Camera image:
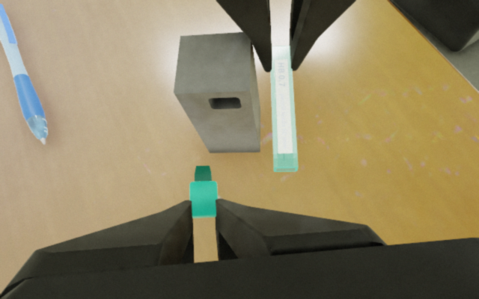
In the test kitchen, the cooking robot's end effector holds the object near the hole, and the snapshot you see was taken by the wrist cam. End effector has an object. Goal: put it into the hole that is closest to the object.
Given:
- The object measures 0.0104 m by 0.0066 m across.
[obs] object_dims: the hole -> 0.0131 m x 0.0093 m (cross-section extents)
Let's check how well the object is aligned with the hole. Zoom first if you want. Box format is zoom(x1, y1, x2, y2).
zoom(70, 40, 280, 250)
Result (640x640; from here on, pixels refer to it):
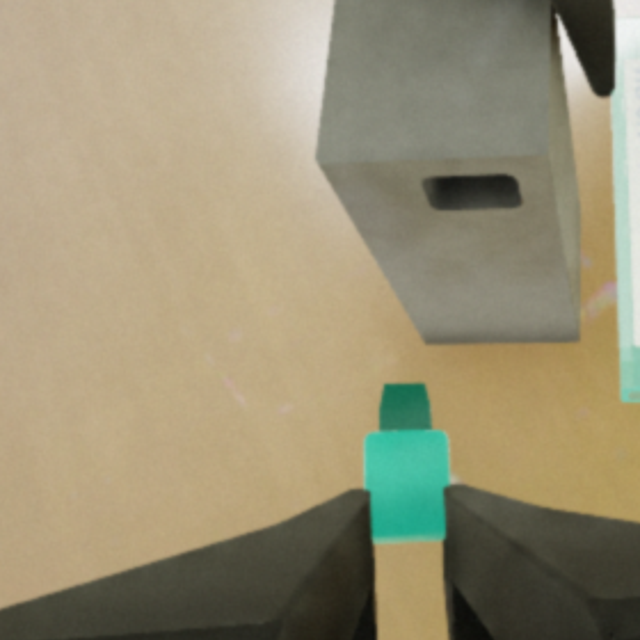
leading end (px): [404, 386]
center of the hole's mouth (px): [472, 193]
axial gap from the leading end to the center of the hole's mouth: 27.3 mm
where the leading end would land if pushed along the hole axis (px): [418, 198]

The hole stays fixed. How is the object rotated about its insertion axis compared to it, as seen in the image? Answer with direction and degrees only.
clockwise 13 degrees

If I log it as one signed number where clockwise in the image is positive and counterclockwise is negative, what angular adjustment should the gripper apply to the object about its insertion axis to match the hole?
-13°

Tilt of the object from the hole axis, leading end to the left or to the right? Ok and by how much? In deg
6° left

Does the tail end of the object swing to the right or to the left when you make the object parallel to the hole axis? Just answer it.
left

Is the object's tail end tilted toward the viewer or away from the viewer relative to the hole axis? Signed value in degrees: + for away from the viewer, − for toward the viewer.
-1

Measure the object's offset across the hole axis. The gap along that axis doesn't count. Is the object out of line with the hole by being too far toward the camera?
No

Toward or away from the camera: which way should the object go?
Toward the camera
